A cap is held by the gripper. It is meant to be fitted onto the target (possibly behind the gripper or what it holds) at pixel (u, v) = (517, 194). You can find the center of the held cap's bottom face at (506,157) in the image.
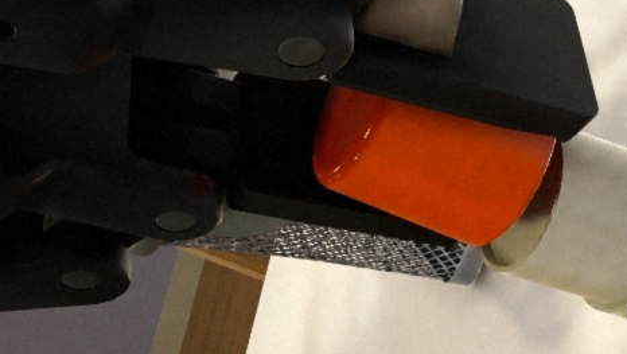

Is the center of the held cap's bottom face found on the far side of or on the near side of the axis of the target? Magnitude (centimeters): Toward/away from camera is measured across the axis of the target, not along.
near side, 0.21 cm
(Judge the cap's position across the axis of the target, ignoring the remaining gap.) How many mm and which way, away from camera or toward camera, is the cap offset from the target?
2.1 mm toward the camera.
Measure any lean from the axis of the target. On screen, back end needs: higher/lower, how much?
Lower, 4°
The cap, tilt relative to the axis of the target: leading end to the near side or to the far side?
near side
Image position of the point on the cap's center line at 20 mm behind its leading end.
(383,104)
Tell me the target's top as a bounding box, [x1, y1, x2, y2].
[475, 117, 562, 273]
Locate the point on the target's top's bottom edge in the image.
(492,271)
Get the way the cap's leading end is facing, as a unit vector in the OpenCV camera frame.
[0.83, 0.38, 0.40]
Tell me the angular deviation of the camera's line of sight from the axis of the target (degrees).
61°
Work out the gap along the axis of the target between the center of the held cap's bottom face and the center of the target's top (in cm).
0.47 cm
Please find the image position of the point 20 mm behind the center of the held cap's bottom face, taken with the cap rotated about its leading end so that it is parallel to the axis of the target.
(382,115)
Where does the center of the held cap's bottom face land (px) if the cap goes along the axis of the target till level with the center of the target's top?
(533,166)
